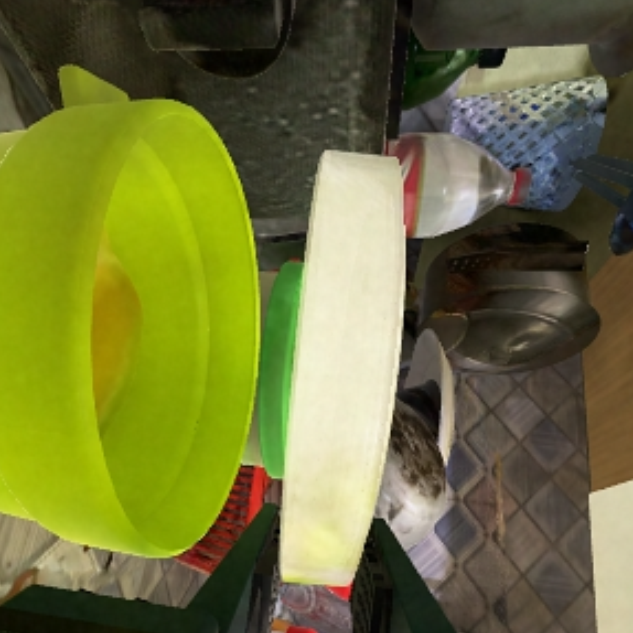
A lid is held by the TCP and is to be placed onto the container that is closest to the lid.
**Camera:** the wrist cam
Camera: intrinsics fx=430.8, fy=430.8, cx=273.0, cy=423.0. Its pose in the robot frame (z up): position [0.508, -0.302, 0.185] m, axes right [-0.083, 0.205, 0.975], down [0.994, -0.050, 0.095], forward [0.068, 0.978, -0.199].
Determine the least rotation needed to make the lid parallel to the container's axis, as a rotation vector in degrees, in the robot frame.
[6, -1, 0]

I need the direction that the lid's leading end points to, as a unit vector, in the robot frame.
[-0.01, -0.11, -0.99]

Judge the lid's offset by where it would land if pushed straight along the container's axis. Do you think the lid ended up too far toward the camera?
No

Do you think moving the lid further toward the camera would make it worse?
No

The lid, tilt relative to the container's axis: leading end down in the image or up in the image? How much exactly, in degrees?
up, 1.1°

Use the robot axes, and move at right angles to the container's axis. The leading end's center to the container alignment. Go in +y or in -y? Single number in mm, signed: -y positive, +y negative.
17.3

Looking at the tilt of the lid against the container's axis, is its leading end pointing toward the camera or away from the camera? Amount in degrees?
toward, 6.0°

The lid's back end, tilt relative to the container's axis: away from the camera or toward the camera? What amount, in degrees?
away, 6.0°

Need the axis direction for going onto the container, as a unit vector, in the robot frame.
[0.00, 0.00, -1.00]

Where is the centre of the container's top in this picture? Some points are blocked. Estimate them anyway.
[211, 350]

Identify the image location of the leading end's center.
[303, 377]

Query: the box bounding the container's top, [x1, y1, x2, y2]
[84, 103, 260, 557]

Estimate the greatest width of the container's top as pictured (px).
454 px

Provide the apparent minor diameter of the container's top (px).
176 px

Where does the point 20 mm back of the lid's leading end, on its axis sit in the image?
[364, 383]

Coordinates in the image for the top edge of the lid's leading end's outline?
[323, 172]

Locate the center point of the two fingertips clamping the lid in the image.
[319, 550]

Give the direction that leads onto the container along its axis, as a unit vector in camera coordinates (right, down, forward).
[-0.98, -0.09, 0.20]

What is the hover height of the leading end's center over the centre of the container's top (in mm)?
26.5 mm

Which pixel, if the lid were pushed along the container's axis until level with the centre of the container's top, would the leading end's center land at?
[227, 372]

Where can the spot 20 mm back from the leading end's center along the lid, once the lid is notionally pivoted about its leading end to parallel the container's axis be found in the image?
[364, 382]
